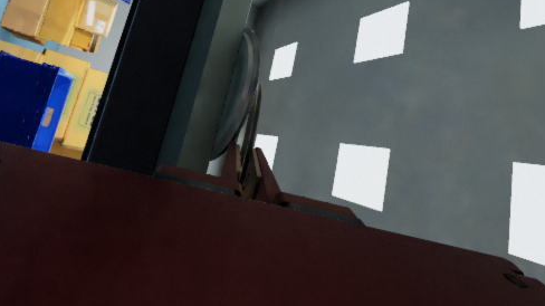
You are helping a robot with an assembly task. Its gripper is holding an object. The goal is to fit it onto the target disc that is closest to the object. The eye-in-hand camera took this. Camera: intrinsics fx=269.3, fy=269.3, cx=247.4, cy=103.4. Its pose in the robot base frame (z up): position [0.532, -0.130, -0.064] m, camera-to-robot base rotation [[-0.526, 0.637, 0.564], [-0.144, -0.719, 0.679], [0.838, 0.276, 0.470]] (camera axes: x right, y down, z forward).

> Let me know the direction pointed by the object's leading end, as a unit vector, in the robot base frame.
[0.30, 0.26, -0.92]

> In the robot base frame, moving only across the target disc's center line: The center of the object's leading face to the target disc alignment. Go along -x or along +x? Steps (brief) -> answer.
Move down in the image ≈ -31.7 mm, along [0.71, -0.70, 0.00]
Move farther from the camera ≈ 3.5 mm, along [0.70, 0.71, 0.00]
x: -31.7 × 0.71 + 3.5 × 0.7 = -20.1 mm
Answer: -x

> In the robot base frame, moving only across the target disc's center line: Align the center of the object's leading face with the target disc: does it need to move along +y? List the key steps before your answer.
Move down in the image ≈ -31.7 mm, along [0.71, -0.70, 0.00]
Move farther from the camera ≈ 3.5 mm, along [0.70, 0.71, 0.00]
y: -31.7 × -0.7 + 3.5 × 0.71 = 24.7 mm
Answer: Yes

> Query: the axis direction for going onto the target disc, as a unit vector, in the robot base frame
[0.00, 0.00, -1.00]

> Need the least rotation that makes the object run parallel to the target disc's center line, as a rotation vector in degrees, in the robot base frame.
[-15, 18, 0]

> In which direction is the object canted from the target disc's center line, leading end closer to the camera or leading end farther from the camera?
Farther
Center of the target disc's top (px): (221, 93)
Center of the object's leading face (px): (235, 144)
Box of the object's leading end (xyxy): [220, 85, 252, 207]
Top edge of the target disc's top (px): (240, 28)
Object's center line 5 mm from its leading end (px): (242, 146)
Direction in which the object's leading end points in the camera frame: [-0.96, -0.25, -0.09]
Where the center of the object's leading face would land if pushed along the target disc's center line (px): (210, 138)
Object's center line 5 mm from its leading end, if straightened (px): (241, 145)
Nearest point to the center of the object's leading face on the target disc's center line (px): (245, 101)
